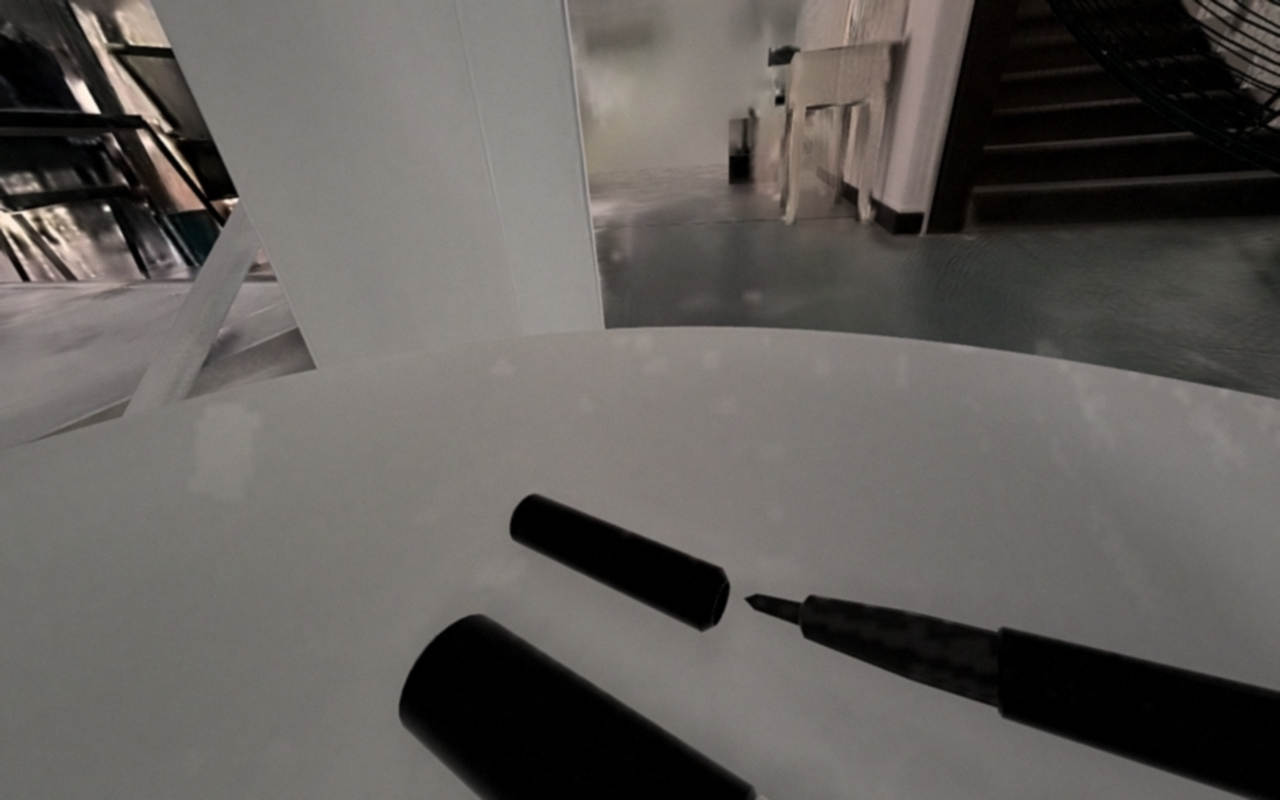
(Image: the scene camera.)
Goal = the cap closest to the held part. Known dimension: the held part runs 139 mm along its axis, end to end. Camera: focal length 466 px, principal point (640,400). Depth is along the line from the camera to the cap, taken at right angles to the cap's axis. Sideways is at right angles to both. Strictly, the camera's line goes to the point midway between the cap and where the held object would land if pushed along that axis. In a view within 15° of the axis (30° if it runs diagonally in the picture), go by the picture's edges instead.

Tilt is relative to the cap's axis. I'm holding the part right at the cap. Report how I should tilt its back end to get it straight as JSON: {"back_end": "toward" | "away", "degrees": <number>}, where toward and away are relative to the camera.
{"back_end": "away", "degrees": 12}
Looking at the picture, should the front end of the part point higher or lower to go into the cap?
higher
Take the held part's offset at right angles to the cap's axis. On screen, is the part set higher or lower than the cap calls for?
higher
